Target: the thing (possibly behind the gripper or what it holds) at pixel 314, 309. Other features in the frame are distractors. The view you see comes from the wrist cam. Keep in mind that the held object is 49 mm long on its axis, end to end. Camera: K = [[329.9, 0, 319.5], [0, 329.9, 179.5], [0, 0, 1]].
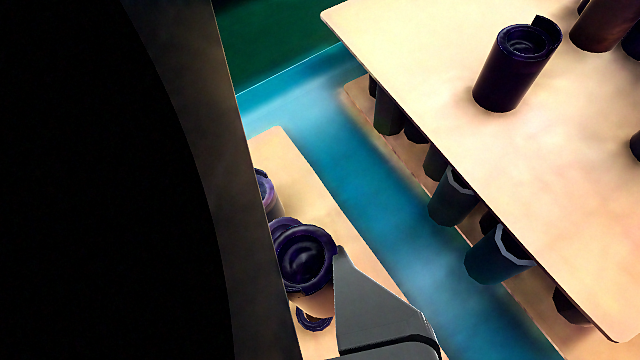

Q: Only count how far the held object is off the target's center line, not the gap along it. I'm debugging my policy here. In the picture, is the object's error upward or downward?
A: Upward
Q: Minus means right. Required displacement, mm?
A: 9.9 mm
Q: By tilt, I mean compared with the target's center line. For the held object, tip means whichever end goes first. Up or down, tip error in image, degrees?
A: Down 5°
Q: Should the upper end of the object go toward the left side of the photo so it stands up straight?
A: No
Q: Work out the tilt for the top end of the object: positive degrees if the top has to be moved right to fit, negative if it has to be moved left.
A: +9°
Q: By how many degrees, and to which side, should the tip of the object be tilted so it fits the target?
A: 9° to the left
